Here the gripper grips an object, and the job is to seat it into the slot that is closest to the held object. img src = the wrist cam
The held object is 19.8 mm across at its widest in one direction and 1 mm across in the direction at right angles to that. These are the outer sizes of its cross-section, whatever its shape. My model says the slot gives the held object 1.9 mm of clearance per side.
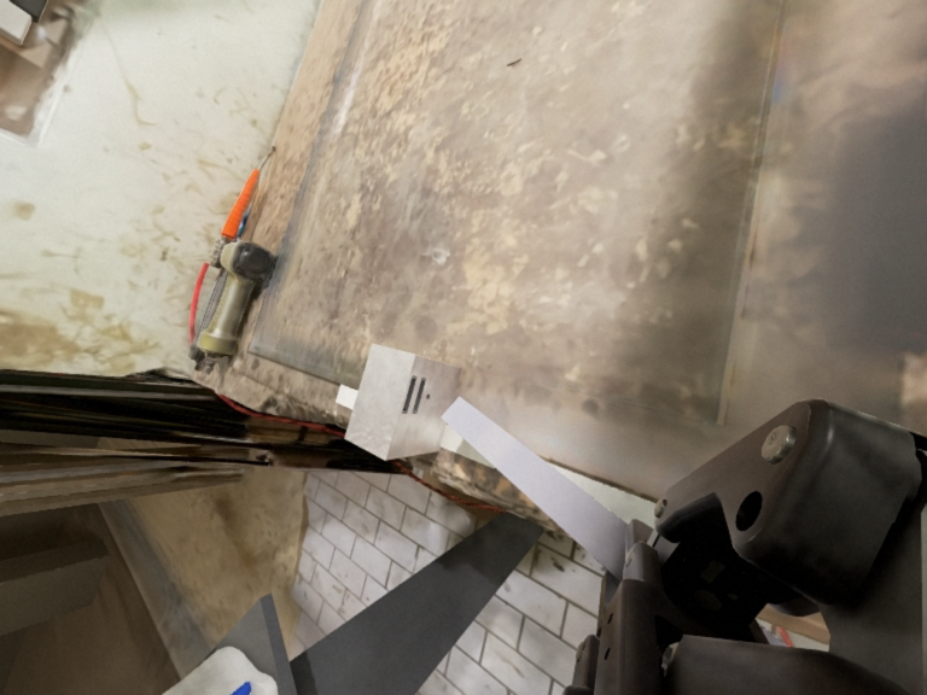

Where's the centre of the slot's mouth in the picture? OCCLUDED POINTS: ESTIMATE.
x=419, y=395
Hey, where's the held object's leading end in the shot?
x=450, y=407
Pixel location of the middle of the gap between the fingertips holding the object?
x=644, y=567
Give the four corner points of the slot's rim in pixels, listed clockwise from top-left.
x=421, y=380, x=425, y=380, x=417, y=411, x=413, y=411
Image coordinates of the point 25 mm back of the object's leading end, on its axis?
x=472, y=425
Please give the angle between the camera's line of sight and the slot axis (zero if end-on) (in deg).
53
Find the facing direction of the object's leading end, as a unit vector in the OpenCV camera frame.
[-0.61, -0.34, 0.72]
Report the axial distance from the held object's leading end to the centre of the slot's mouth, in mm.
29.0
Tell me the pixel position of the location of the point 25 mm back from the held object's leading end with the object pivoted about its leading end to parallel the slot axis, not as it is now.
x=481, y=417
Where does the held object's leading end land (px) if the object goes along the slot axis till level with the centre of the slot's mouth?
x=419, y=396
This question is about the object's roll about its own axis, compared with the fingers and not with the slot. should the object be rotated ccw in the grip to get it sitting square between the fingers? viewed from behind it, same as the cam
yes
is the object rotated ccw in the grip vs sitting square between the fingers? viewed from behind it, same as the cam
no
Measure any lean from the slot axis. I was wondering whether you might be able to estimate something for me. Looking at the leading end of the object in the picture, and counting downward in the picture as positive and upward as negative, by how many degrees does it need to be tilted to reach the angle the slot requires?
+15°
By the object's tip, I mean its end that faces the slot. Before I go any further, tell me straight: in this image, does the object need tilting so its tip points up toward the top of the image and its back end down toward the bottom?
No
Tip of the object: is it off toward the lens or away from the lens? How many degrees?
Away from the lens, 13°
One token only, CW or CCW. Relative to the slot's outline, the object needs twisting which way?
CCW
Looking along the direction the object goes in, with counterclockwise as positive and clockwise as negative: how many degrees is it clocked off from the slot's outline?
-25°
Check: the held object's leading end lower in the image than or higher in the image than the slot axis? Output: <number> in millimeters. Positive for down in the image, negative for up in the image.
0.4
